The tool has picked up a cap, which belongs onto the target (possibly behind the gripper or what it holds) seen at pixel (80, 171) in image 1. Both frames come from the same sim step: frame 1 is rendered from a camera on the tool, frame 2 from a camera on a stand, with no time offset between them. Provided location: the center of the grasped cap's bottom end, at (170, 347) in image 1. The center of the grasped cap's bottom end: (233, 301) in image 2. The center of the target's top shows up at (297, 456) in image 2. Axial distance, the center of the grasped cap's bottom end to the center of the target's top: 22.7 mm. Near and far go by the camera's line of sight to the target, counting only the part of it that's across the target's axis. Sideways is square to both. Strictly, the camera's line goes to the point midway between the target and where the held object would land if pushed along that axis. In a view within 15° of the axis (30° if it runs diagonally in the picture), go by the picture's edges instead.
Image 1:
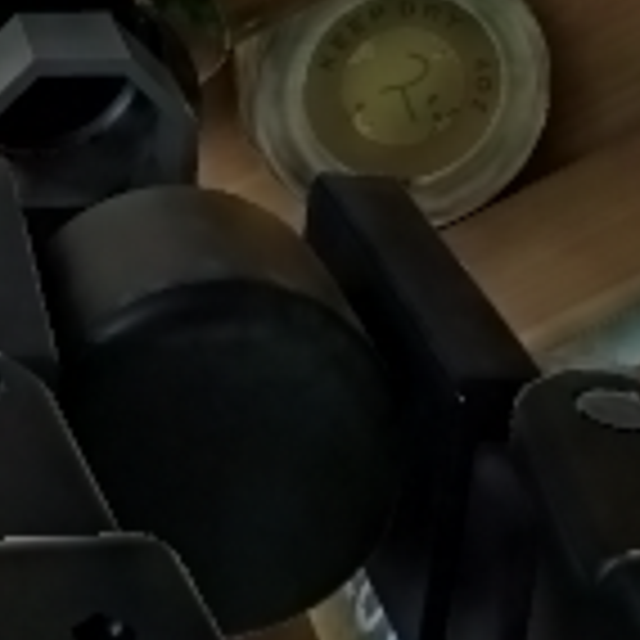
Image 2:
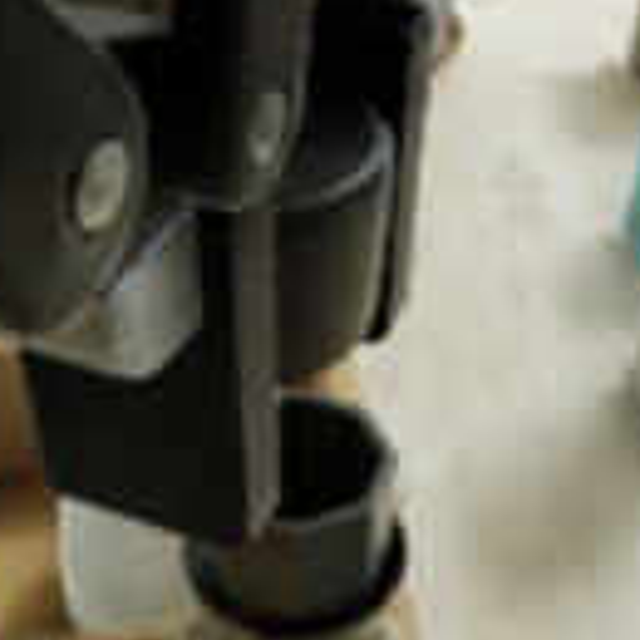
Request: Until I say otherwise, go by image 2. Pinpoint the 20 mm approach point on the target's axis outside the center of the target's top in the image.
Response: (302, 312)
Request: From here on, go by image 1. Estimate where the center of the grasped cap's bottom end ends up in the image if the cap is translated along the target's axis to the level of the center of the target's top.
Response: (125, 230)
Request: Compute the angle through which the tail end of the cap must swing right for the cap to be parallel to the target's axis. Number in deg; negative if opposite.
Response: -0.2
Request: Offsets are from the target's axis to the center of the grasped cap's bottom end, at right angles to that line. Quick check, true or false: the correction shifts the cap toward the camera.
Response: True
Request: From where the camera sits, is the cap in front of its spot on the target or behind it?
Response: behind
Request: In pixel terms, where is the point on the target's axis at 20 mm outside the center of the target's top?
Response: (114, 266)
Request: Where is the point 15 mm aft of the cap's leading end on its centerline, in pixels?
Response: (209, 446)
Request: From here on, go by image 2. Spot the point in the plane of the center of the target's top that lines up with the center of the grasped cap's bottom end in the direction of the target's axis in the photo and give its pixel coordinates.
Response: (235, 468)
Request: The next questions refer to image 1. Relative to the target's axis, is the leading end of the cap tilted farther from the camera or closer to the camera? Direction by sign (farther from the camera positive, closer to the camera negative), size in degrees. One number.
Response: -0.8
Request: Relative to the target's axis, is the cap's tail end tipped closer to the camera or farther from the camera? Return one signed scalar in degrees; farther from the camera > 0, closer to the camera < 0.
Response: 0.8
